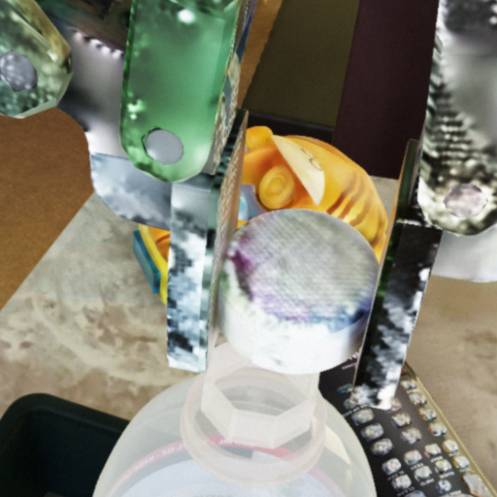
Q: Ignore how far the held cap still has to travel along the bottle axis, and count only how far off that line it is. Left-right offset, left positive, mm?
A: -3.0 mm
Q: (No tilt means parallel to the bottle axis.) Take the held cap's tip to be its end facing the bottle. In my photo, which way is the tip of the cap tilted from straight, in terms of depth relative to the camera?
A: Away from the camera
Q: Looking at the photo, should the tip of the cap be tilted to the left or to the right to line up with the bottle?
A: To the left.
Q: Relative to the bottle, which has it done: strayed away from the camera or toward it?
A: away
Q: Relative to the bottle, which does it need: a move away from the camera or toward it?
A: toward
